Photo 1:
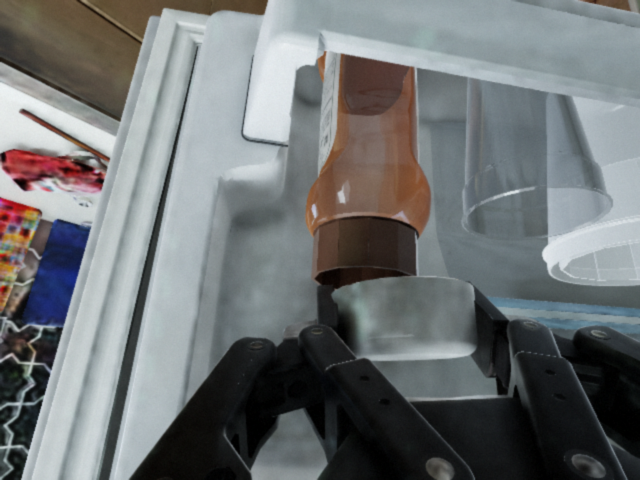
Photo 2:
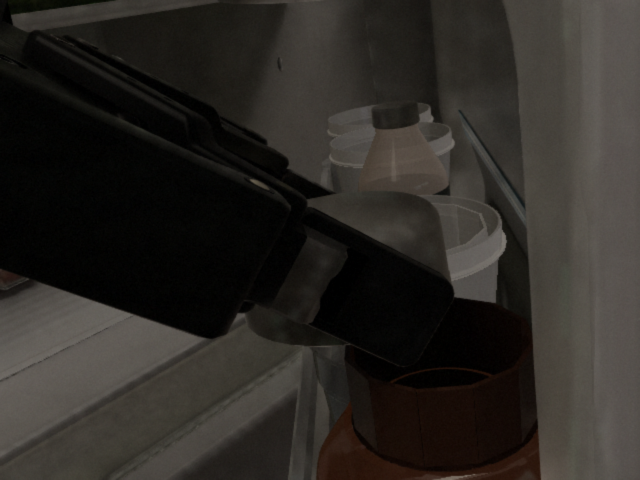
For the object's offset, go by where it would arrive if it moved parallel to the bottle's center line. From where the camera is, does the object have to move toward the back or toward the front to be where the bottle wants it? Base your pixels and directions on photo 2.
front
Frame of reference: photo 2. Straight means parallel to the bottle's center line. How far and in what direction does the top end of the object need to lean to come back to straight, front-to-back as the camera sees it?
4° toward the camera
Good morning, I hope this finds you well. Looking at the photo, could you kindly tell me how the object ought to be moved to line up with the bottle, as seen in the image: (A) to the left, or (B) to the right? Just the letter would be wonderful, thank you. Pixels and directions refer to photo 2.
B
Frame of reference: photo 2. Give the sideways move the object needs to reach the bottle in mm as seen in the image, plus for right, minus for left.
+21.4 mm
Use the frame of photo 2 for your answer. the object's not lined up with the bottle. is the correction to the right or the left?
to the right
